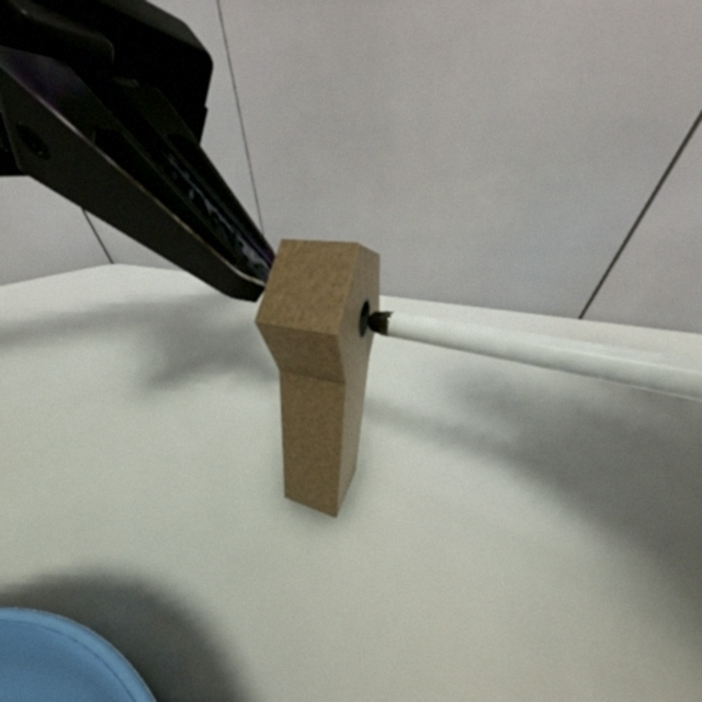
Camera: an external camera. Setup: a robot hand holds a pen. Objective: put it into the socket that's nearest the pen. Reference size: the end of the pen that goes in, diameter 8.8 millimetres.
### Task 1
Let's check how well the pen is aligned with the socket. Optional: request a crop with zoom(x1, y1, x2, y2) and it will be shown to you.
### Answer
zoom(330, 260, 440, 370)
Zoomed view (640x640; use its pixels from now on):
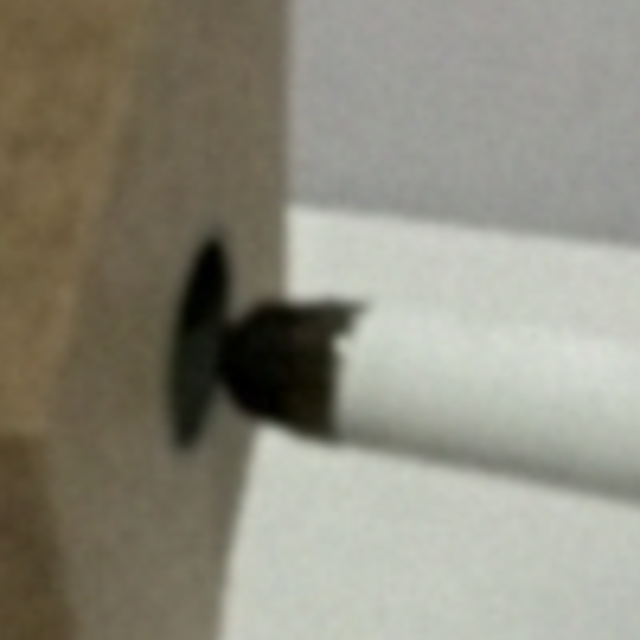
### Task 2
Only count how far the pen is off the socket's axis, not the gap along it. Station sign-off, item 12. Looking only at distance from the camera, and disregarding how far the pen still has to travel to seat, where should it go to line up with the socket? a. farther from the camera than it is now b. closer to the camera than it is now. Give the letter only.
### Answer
b
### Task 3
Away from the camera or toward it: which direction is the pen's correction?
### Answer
Toward the camera.
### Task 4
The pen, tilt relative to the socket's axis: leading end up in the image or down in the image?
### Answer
Up
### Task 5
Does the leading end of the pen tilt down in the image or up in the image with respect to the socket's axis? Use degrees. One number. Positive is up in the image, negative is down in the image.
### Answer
+2
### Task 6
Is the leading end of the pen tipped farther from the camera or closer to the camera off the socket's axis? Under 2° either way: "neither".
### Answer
Farther
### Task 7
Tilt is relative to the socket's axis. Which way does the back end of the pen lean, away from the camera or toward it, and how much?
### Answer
Toward the camera, 10 degrees.
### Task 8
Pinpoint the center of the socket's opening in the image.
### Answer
(201, 344)
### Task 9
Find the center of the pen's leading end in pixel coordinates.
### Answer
(223, 353)
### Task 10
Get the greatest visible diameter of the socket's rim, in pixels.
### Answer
216 px
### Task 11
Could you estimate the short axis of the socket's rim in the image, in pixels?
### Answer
53 px
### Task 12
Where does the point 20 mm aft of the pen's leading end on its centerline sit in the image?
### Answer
(550, 412)
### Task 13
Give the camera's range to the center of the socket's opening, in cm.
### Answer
8.1 cm
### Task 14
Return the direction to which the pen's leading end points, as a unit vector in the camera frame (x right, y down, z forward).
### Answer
[-0.87, -0.22, 0.43]
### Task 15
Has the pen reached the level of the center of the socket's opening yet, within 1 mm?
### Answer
Yes
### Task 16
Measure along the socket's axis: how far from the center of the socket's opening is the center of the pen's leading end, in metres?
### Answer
0.0004 m
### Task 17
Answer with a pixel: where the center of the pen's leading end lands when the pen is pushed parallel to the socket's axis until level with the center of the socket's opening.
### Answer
(217, 352)
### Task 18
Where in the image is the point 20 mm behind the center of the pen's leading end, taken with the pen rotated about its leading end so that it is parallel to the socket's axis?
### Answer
(557, 400)
